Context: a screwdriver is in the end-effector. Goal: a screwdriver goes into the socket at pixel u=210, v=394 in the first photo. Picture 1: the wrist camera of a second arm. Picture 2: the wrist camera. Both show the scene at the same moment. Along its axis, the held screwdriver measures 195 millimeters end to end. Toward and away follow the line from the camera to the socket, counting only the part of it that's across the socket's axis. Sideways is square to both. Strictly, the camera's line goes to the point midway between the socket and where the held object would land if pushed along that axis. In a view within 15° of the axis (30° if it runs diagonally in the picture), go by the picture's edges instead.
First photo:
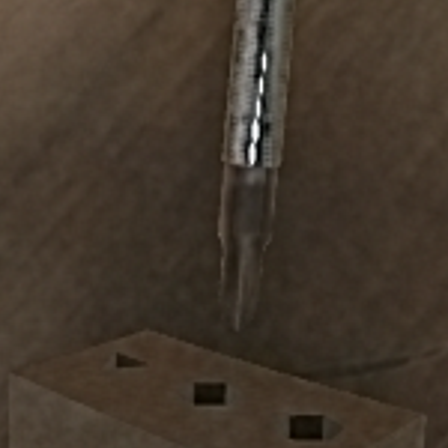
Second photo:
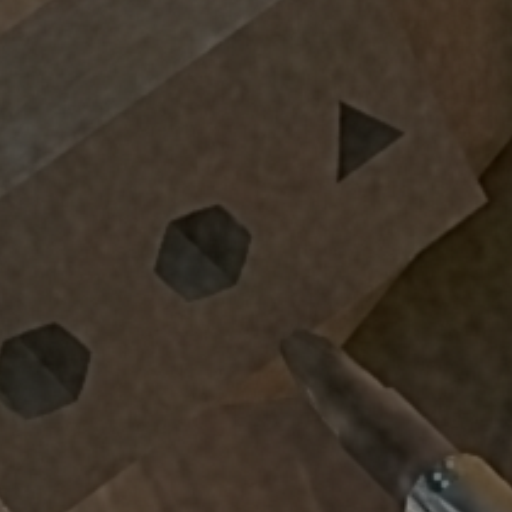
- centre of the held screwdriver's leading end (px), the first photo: (236, 328)
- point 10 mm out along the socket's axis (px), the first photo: (211, 329)
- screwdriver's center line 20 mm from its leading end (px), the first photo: (248, 194)
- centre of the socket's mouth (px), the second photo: (203, 253)
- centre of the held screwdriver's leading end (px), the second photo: (290, 342)
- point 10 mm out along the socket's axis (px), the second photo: (256, 304)
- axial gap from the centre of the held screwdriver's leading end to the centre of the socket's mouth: 8.1 mm
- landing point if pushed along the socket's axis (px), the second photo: (247, 301)
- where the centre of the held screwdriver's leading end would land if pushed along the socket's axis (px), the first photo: (235, 379)
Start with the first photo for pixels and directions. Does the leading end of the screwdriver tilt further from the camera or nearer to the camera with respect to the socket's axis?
nearer
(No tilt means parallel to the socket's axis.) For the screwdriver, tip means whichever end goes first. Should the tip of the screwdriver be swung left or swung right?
It should be swung right.
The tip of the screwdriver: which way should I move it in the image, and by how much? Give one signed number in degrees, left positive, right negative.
-4°
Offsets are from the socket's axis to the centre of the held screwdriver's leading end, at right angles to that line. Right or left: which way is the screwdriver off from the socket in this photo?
It's off to the right.
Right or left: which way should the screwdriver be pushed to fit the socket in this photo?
It should be pushed to the left.
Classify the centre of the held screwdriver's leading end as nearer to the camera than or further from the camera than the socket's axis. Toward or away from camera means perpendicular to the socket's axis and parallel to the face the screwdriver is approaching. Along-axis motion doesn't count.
further
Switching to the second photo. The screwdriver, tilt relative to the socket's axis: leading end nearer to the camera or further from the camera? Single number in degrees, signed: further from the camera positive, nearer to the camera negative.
-6
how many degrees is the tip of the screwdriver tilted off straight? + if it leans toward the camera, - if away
+6°
